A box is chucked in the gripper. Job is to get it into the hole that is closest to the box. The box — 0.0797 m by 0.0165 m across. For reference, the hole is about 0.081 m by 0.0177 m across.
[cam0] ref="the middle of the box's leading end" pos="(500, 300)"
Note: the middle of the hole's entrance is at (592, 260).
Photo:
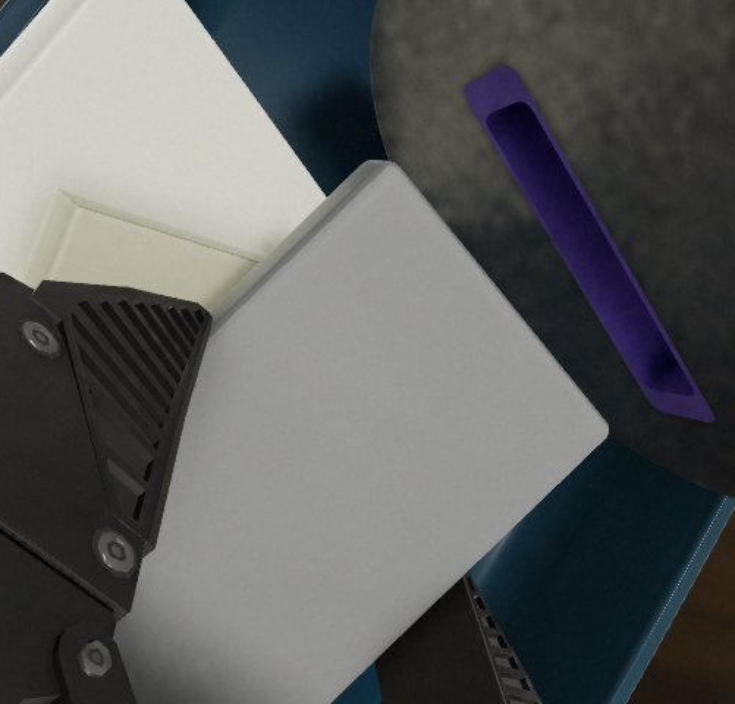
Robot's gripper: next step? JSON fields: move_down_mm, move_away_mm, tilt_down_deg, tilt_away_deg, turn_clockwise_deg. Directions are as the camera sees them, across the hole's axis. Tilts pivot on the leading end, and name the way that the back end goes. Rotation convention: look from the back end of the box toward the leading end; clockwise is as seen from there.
{"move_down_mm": 6.7, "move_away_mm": 10.2, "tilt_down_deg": -3, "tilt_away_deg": -12, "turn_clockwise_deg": -5}
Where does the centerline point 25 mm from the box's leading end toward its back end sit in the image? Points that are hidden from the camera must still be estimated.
(414, 383)
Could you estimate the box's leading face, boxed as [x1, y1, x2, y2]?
[370, 155, 617, 431]
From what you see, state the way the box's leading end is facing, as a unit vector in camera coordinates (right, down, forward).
[0.72, -0.69, 0.00]
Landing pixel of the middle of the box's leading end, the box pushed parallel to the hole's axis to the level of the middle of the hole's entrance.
(590, 222)
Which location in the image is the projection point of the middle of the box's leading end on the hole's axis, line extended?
(507, 335)
